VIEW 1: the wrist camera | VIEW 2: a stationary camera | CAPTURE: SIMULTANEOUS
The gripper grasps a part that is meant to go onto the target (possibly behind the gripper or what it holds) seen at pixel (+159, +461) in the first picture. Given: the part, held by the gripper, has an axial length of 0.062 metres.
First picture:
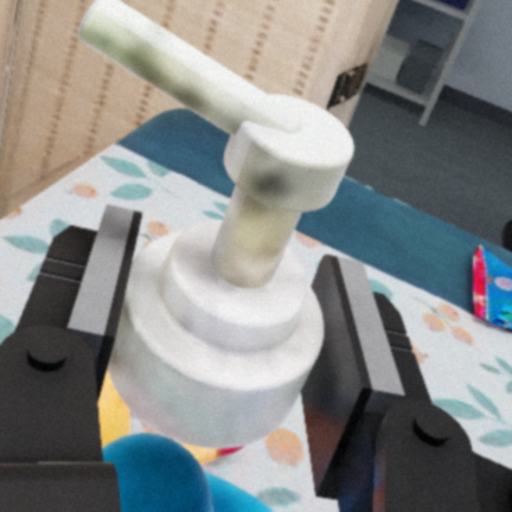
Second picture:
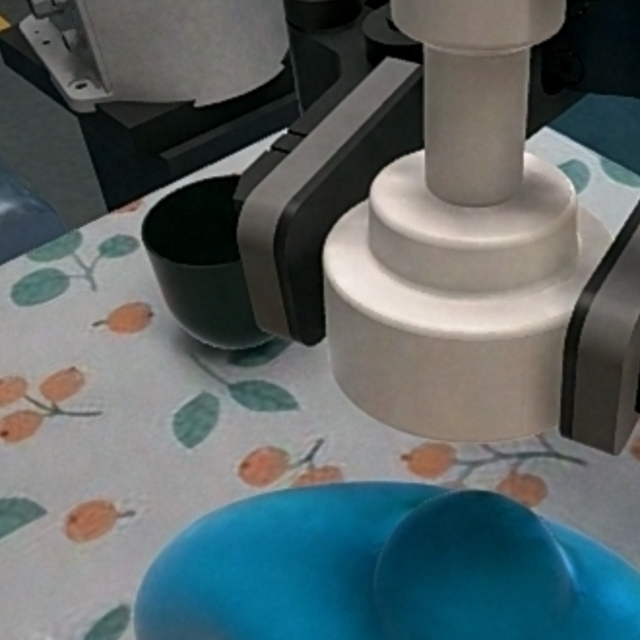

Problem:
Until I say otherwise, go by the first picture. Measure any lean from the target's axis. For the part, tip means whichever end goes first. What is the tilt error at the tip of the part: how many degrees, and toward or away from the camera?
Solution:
6.7° away from the camera

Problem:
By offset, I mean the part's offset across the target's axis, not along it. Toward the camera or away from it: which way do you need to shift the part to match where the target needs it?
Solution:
Away
